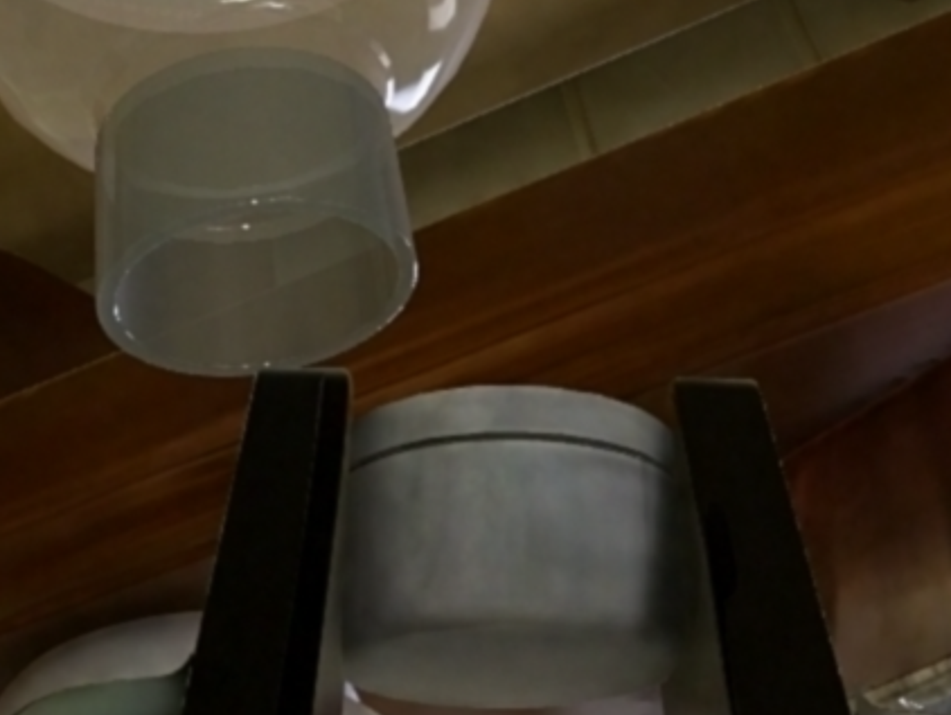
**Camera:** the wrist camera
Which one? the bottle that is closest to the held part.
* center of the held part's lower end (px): [503, 453]
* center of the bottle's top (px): [261, 297]
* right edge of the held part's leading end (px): [677, 452]
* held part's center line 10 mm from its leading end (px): [506, 590]
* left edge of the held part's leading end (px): [330, 455]
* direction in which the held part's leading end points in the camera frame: [0.00, -0.77, 0.63]
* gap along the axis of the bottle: 15.6 mm
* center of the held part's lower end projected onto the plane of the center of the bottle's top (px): [466, 281]
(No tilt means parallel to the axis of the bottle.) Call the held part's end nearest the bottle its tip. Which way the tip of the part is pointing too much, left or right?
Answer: It points too much to the right.
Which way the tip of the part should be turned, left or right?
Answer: It should be turned to the left.
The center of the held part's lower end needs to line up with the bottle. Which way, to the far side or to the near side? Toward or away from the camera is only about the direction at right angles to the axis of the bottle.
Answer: near side
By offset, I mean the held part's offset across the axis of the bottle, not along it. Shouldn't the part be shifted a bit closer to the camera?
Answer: Yes
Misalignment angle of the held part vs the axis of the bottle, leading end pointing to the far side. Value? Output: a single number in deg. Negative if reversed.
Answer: -4
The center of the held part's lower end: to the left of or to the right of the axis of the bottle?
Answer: right
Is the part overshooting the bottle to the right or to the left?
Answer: right
